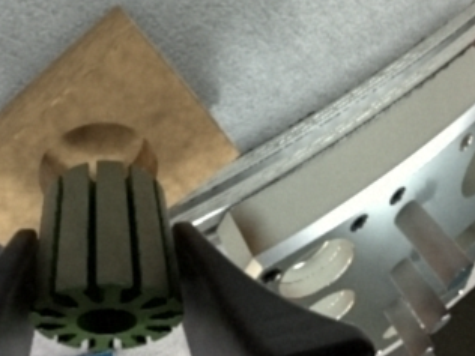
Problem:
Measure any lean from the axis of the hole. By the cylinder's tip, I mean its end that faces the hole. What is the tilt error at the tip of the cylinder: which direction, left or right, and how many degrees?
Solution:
Right, 7°
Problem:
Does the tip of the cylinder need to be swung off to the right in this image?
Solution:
No.
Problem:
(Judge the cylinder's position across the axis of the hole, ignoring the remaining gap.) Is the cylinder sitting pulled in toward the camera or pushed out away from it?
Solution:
Pulled in toward the camera, 1.9 mm.
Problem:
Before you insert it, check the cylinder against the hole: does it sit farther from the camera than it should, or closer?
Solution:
Closer
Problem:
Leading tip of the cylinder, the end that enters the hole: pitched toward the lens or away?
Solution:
Toward the lens
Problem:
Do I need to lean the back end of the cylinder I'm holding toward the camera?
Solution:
Yes.
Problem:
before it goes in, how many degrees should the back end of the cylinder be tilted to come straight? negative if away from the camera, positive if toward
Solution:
+5°
